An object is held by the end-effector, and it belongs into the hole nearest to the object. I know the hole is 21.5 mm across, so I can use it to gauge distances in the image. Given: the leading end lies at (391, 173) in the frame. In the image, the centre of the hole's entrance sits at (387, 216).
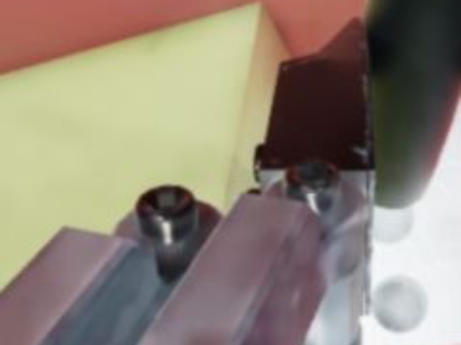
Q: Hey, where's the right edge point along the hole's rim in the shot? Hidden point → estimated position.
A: (414, 215)

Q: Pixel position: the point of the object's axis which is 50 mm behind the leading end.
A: (409, 76)

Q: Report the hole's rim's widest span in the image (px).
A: 56 px

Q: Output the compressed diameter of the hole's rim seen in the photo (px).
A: 54 px

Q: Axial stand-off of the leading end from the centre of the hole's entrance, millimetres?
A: Hard to tell from nearly end-on: roughly 87 to 117 mm. A side view would help.

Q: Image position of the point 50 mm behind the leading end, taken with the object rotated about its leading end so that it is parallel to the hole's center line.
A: (399, 110)

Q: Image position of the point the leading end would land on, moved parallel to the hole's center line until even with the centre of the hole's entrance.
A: (384, 236)

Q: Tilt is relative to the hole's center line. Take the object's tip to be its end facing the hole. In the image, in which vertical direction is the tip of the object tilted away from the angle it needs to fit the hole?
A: Down

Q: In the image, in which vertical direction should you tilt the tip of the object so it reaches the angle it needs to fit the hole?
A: Up

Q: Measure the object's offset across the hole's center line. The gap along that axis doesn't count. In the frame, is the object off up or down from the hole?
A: down

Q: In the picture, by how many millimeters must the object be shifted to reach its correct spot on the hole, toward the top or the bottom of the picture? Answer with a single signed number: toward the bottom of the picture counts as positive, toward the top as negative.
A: -8 mm

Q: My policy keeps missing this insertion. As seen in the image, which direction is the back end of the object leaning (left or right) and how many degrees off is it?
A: Right, 2 degrees

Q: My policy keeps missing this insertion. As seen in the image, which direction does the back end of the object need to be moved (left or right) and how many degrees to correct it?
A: Left, 2 degrees
